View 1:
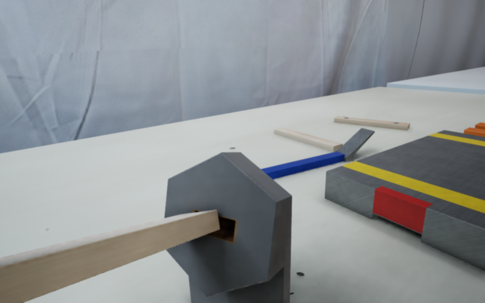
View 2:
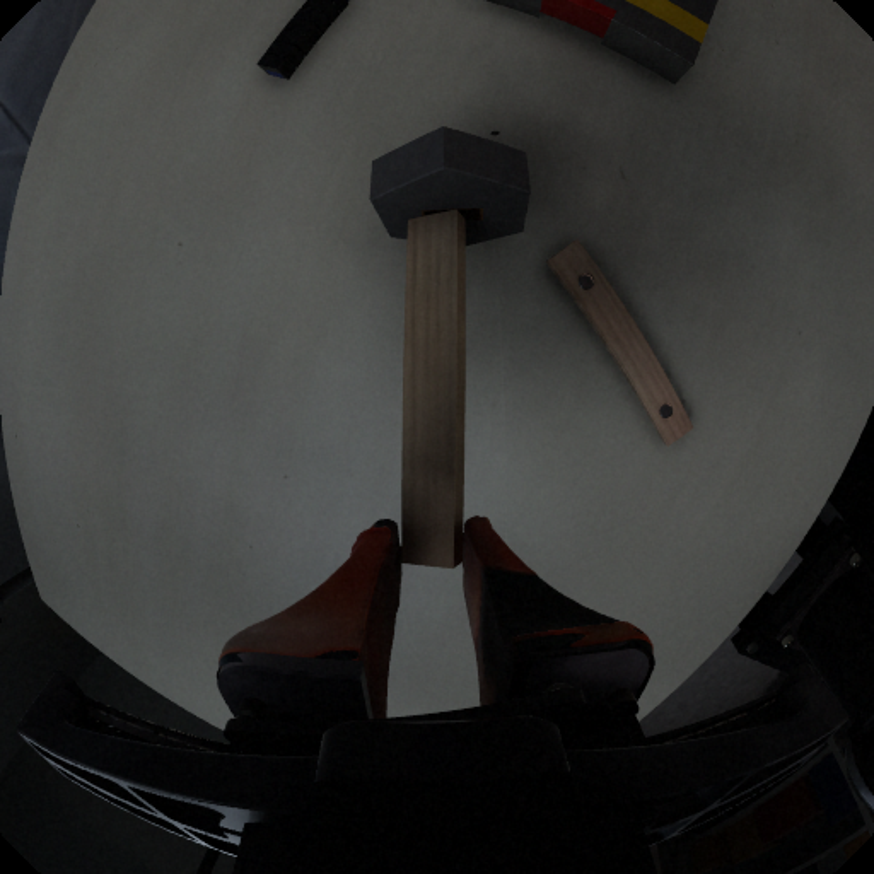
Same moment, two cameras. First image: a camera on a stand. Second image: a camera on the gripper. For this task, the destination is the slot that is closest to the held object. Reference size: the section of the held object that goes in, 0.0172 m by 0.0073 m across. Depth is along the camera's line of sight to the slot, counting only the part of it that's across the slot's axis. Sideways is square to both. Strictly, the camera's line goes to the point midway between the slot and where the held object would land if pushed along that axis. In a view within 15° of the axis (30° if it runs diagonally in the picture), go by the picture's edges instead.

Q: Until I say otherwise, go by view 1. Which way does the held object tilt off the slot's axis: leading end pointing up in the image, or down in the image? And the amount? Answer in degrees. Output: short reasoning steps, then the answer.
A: Leading end at (200,221)
50 mm back along its center line: (76,258)
If it were straight, that would be at (76,264)
The difference has a component of 5.8 px up in the image
At about 4.34 px/mm, that's 5.8 / 4.34 = 1.3 mm
Its back end leans asin(1.3 / 50) = 1° that way, so its leading end points down in the image
Answer: down, 1°

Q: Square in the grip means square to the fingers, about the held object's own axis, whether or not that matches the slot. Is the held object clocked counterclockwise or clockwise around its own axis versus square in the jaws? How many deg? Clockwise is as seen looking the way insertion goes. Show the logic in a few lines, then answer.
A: Across its leading end, its midline runs from (198,211) to (201,231)
Square in the fingers, that would run from (202,212) to (197,230)
So it's rolled about 26° counterclockwise
Answer: counterclockwise, 26°

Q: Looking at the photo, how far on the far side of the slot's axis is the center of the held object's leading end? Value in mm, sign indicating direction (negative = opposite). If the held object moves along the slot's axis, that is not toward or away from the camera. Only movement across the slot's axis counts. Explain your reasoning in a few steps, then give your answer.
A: View 1: leading end at (200,221), slot at (213,225)
View 2: leading end at (436,218), slot at (452,215)
Let g be the gap along the axis, d the offset away from view 1's camera, and s the offset downward in view 1
s ≈ -3.2 mm
In view 1 it looks 4.1 mm out along the axis: 0.57 g + 0.82 d + 0.02 s = 4.1
In view 2 it looks 1.0 mm out along the axis: 0.87 g + 0.27 d + 0.4 s = 1.0
Solving: g = 1.3 mm, d = 4.2 mm
Answer: 4.2

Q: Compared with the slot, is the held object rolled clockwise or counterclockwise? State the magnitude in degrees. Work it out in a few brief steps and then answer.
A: Across its leading end, its midline runs from (198,211) to (201,231)
Matched to the slot, that would run from (201,212) to (198,231)
So it's rolled about 18° counterclockwise
Answer: counterclockwise, 18°
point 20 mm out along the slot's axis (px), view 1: (179,239)
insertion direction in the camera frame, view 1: [0.45, 0.00, 0.89]
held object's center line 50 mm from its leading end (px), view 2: (434,369)
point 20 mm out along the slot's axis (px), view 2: (453,270)
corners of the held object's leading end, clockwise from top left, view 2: (407,219), (456,208), (465,218), (417,228)
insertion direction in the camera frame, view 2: [0.00, -1.00, -0.04]
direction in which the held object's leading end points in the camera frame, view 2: [0.01, -1.00, -0.01]
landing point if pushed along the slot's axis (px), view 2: (436,215)
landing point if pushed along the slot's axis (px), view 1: (202,220)

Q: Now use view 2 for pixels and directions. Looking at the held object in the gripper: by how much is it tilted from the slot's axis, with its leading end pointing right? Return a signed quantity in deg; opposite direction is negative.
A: 1
